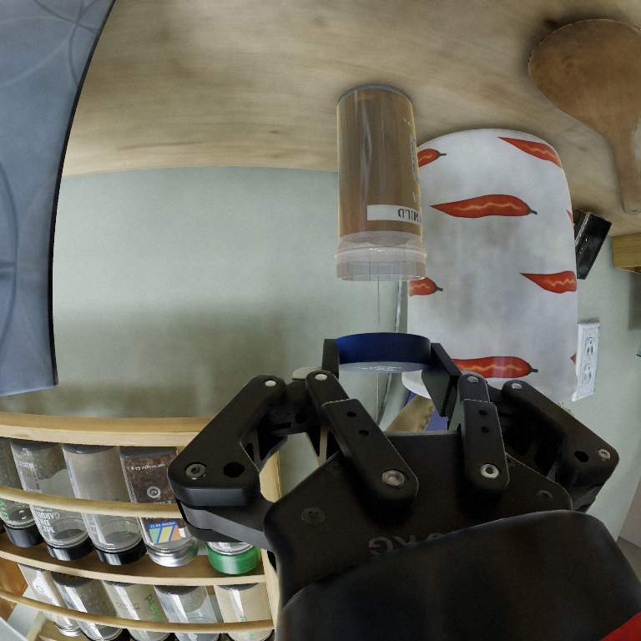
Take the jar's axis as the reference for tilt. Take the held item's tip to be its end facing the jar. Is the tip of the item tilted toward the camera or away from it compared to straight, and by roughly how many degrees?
Away from the camera, 18.0°
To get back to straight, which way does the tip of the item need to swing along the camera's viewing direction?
Toward the camera
